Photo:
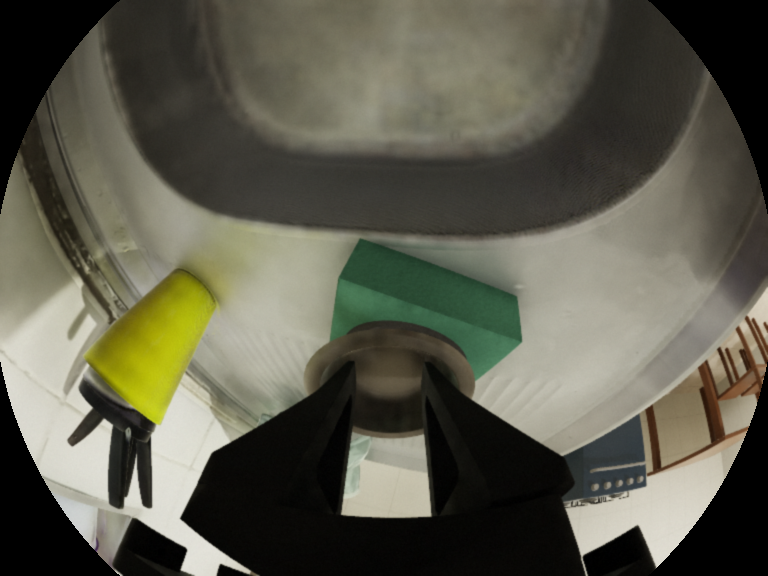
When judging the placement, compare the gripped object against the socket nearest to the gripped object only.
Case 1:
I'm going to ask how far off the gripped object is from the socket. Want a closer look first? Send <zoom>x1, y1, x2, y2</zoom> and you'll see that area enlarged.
<zoom>270, 240, 510, 480</zoom>
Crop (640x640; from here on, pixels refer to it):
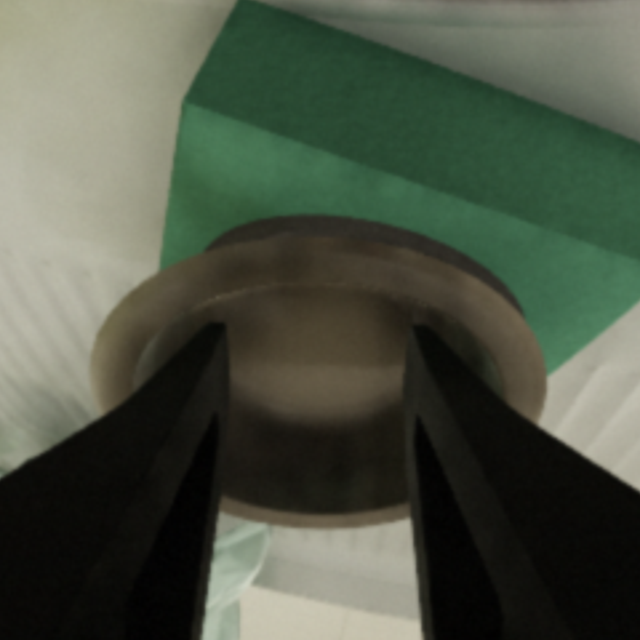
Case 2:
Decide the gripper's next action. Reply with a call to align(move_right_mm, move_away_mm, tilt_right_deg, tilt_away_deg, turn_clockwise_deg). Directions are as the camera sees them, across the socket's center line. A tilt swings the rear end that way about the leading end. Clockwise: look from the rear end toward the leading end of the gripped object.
align(5.6, 8.6, -9, 17, 0)
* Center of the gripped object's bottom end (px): (319, 339)
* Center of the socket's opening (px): (356, 322)
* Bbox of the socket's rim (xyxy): [215, 230, 505, 388]
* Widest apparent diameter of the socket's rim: 295 px
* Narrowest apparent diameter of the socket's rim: 148 px
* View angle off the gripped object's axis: 45.6°
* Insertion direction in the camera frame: [0.24, -0.69, 0.68]
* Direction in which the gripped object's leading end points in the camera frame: [0.05, -0.48, 0.88]
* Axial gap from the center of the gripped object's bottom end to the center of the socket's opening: 9.9 mm
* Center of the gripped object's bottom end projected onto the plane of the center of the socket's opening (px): (332, 291)
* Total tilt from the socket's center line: 19.8°
